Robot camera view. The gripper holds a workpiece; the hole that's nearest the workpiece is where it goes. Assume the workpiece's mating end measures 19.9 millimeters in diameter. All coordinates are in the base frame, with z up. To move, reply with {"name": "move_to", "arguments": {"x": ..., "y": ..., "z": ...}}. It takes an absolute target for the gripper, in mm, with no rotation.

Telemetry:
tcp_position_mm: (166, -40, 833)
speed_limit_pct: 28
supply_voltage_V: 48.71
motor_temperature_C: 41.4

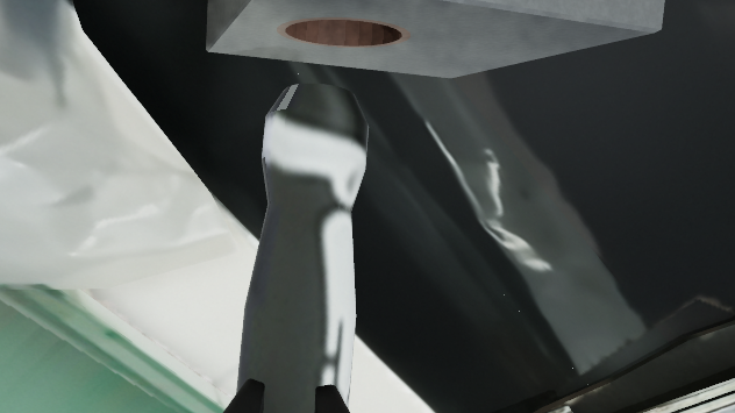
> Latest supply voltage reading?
48.71 V
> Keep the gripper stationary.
{"name": "move_to", "arguments": {"x": 166, "y": -40, "z": 833}}
